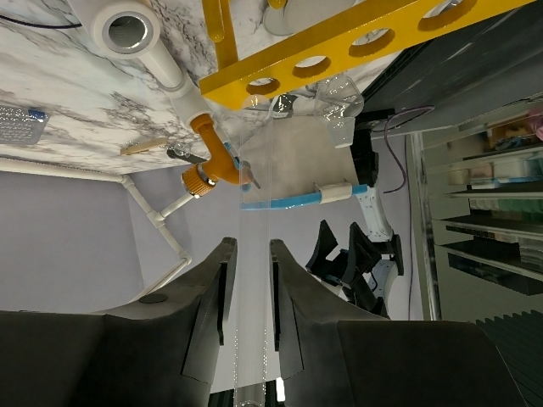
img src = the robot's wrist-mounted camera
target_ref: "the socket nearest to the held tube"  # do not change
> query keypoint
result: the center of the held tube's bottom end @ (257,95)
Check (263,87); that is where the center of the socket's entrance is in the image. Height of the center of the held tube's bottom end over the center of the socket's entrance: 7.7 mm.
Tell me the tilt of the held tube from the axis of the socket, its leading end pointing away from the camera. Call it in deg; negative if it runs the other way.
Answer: 0
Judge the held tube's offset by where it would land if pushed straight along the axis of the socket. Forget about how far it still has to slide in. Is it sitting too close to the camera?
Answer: Yes
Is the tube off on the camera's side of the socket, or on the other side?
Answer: the camera's side
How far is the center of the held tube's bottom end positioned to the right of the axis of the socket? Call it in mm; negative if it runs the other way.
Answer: -4
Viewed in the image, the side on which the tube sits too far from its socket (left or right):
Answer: Left
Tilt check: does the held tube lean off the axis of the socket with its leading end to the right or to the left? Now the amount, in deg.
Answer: right, 11°
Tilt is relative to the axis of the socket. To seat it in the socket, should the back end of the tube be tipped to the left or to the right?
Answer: right
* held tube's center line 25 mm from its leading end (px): (256,137)
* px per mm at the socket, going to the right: 1.6
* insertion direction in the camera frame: [-0.16, -0.99, -0.03]
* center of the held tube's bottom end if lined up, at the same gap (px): (265,99)
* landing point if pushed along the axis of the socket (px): (255,83)
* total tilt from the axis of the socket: 11°
